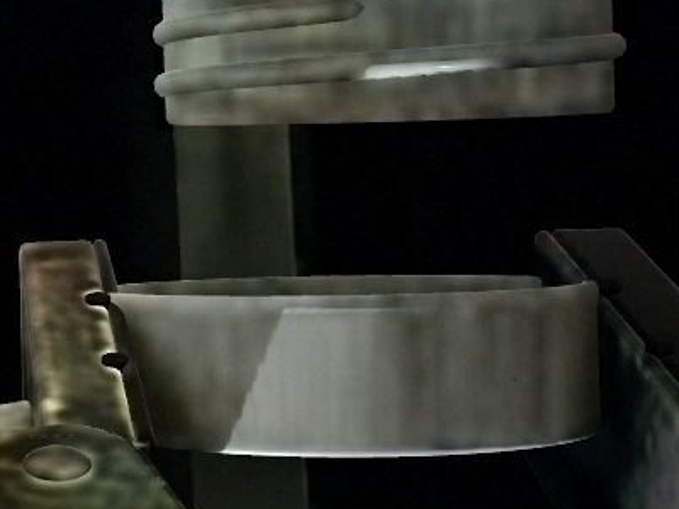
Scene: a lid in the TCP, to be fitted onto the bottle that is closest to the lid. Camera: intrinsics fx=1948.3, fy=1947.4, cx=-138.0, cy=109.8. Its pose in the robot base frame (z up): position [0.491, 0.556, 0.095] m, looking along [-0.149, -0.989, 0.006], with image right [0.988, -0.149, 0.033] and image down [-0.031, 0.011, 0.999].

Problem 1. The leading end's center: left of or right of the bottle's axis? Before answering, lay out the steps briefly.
Leading end at [335, 284], bottle at [384, 117]
Gap along the axis ≈ 13.4 mm
Pushed straight on, it lands at [330, 119]
Its miss has a component of 53.9 px left
Scale that way ≈ 12.78 px/mm
Offset = 53.9 / 12.78 = 4.2 mm
Final answer: Left
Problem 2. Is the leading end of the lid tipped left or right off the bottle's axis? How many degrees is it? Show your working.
Leading end at [335, 284]
10 mm back along its center line: [340, 408]
If it were straight, that would be at [339, 407]
The difference has a component of 1.1 px right
At about 12.72 px/mm, that's 1.1 / 12.72 = 0.1 mm
Its rear end leans asin(0.1 / 10) = 1° that way, so its leading end points left
Final answer: Left, 1°
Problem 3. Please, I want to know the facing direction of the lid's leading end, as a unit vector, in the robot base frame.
[0.00, -0.06, -1.00]
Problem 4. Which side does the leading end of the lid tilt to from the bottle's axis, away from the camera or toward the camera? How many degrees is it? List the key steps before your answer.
Leading end at [335, 284]
10 mm back along its center line: [340, 408]
If it were straight, that would be at [339, 407]
The difference has a component of 1.2 px toward the camera
At about 2.01 px/mm, that's 1.2 / 2.01 = 0.6 mm
Its rear end leans asin(0.6 / 10) = 3° that way, so its leading end points away from the camera
Final answer: Away, 3°
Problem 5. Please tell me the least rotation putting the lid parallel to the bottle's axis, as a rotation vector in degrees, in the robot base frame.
[3, 0, 0]
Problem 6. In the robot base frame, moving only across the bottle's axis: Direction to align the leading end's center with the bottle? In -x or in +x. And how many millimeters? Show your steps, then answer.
Move right ≈ 4.2 mm, along [1.00, 0.10, 0.00]
Move away from the camera ≈ 0.0 mm, along [0.10, -1.00, 0.00]
x: 4.2 × 1.0 + 0.0 × 0.1 = 4.2 mm
Final answer: +x, 4.2 mm
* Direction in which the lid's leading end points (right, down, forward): [-0.03, -1.00, 0.05]
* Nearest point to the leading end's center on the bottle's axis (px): [389, 284]
